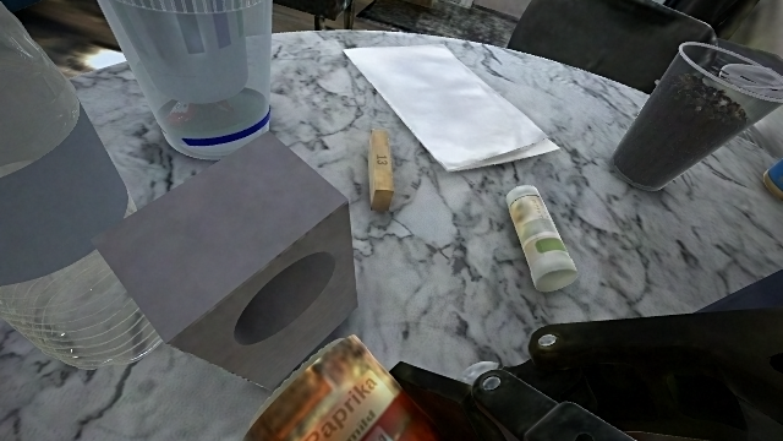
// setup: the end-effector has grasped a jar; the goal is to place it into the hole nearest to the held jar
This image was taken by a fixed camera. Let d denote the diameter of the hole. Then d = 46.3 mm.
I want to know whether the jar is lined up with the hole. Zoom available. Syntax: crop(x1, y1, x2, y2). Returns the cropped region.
crop(20, 31, 430, 441)
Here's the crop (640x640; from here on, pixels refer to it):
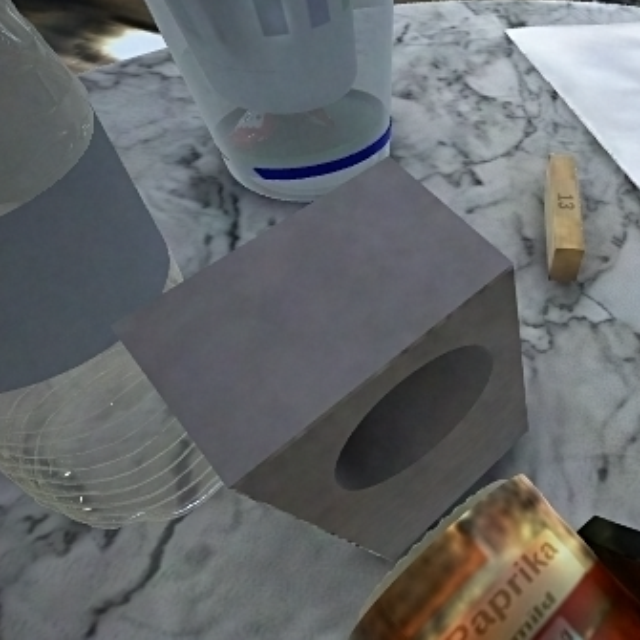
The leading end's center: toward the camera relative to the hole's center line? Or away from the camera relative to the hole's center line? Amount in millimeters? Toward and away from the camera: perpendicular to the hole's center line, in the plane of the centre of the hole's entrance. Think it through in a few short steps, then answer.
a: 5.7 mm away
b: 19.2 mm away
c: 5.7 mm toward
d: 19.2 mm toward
Leading end at (436, 542), hole at (422, 417)
Gap along the axis ≈ 25.8 mm
Pushed straight in, it lands at (362, 457)
Its miss has a component of 9.1 px toward the camera
Scale that way ≈ 1.61 px/mm
Offset = 9.1 / 1.61 = 5.7 mm
So: c
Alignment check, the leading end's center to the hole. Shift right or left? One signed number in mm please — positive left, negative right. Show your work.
Leading end at (436, 542), hole at (422, 417)
Gap along the axis ≈ 25.8 mm
Pushed straight in, it lands at (362, 457)
Its miss has a component of 70.6 px left
Scale that way ≈ 4.59 px/mm
Offset = 70.6 / 4.59 = 15.4 mm
So: -15.4
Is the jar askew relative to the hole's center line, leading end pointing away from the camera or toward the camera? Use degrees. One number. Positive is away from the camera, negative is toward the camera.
-3
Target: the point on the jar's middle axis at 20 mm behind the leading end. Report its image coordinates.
(499, 619)
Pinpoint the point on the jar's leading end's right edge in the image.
(505, 475)
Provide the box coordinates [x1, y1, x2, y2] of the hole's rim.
[334, 345, 493, 490]
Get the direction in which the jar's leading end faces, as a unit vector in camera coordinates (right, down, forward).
[-0.71, -0.65, 0.28]
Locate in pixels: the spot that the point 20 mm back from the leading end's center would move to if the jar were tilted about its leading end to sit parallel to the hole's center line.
(500, 617)
